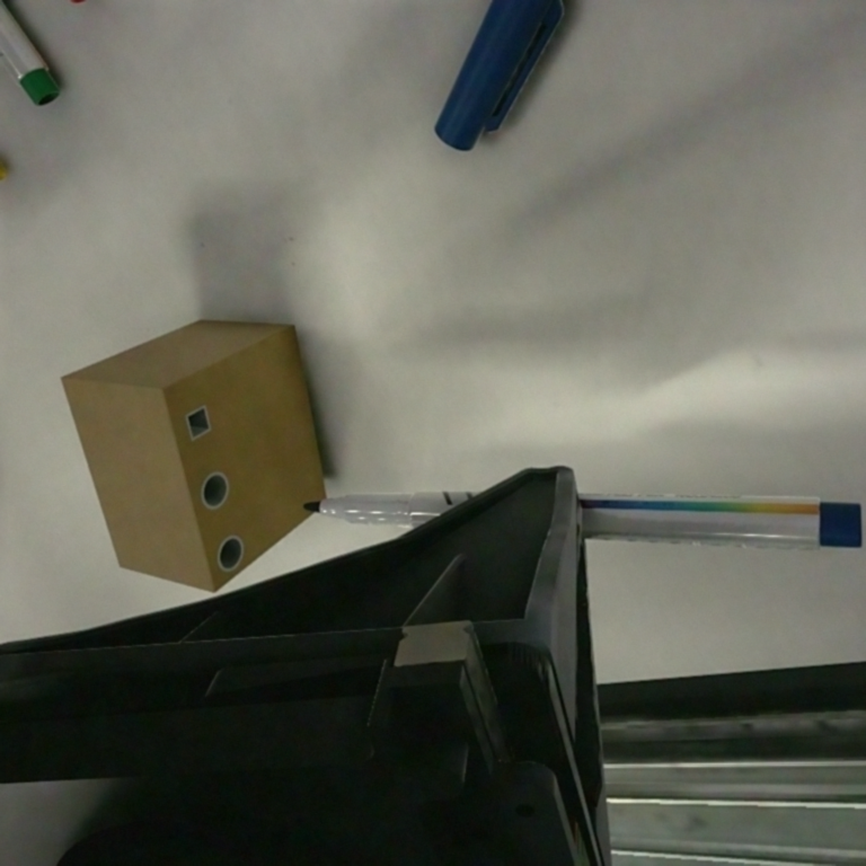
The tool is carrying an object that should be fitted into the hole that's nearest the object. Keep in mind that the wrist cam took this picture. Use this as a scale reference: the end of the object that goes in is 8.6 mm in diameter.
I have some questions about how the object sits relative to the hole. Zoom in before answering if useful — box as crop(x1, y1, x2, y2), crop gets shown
crop(160, 380, 420, 640)
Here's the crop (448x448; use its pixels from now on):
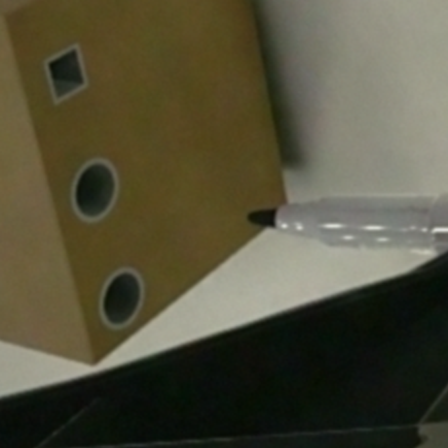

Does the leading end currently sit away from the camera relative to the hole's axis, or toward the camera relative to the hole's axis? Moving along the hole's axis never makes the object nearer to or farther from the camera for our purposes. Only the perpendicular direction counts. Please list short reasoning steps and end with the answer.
Leading end at [247, 217], hole at [95, 190]
Gap along the axis ≈ 30.8 mm
Pushed straight in, it lands at [104, 190]
Its miss has a component of 8.8 px away from the camera
Scale that way ≈ 4.12 px/mm
Offset = 8.8 / 4.12 = 2.1 mm
Final answer: away

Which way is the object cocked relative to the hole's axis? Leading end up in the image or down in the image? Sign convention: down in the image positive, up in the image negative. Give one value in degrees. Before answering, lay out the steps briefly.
Leading end at [247, 217]
30 mm back along its center line: [409, 223]
If it were straight, that would be at [406, 247]
The difference has a component of 24.8 px up in the image
At about 6.7 px/mm, that's 24.8 / 6.7 = 3.7 mm
Its rear end leans asin(3.7 / 30) = 7° that way, so its leading end points down in the image
Final answer: 7

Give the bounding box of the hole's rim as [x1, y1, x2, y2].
[75, 163, 114, 217]

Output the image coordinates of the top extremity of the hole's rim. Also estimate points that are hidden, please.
[101, 163]

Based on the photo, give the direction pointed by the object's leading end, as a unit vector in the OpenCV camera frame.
[-0.88, 0.02, 0.47]

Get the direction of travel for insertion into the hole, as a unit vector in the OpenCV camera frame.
[-0.87, -0.11, 0.48]

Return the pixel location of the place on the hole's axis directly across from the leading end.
[239, 217]

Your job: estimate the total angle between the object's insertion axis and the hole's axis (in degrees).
7 degrees
